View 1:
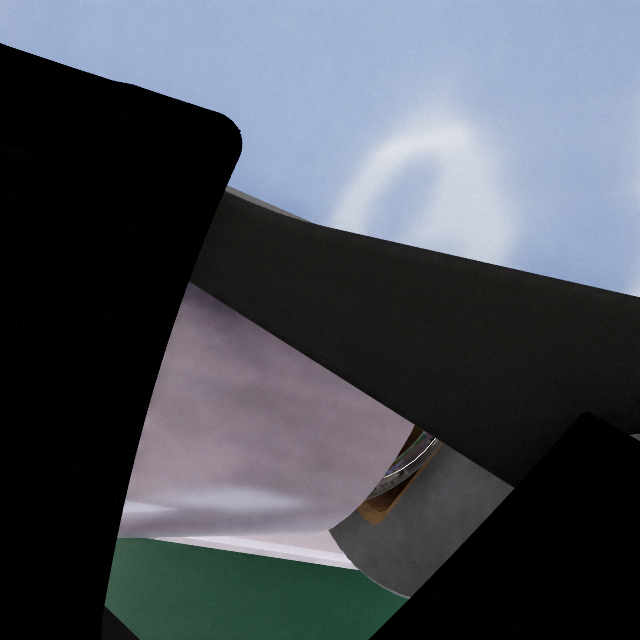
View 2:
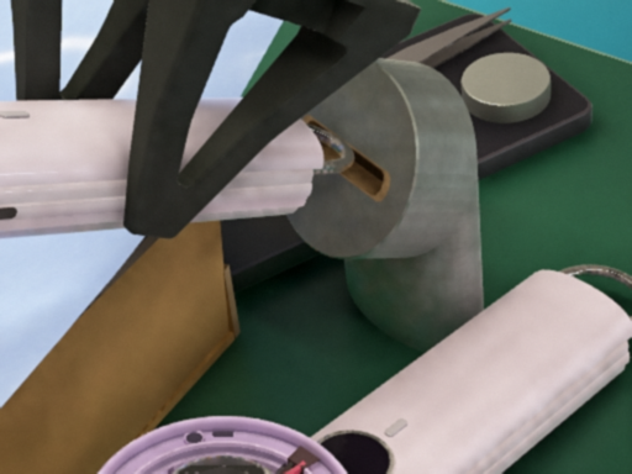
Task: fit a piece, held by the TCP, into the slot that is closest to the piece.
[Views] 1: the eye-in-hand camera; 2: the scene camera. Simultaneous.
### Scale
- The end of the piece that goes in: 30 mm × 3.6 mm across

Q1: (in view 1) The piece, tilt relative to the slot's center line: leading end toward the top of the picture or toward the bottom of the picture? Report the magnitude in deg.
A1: 0°
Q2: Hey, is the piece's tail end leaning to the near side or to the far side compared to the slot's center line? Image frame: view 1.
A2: far side
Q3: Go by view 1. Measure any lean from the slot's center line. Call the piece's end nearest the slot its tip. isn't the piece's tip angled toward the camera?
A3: yes
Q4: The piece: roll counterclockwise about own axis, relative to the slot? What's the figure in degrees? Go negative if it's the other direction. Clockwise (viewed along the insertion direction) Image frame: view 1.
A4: 2
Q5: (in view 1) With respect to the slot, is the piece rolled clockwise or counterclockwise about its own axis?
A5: counterclockwise
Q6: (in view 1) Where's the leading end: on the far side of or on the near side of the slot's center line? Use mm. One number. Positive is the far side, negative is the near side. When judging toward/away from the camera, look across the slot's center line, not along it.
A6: -4.1
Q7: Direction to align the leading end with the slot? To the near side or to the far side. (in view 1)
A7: far side
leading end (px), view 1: (440, 435)
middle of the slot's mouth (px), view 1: (422, 431)
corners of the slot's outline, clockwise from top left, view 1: (466, 341), (497, 369), (380, 518), (355, 486)
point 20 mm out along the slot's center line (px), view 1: (350, 422)
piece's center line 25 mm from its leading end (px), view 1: (338, 421)
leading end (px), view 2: (339, 142)
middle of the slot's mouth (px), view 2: (342, 157)
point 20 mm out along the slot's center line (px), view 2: (288, 155)
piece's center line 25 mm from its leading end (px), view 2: (272, 145)
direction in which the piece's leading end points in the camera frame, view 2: [0.72, -0.08, 0.69]
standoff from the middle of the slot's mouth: 0.6 mm
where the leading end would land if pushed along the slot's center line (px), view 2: (341, 142)
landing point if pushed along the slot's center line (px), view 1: (442, 435)
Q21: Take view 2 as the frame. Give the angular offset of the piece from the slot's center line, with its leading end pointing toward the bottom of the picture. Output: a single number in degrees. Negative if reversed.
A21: -4
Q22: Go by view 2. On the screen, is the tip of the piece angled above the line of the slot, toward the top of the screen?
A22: Yes
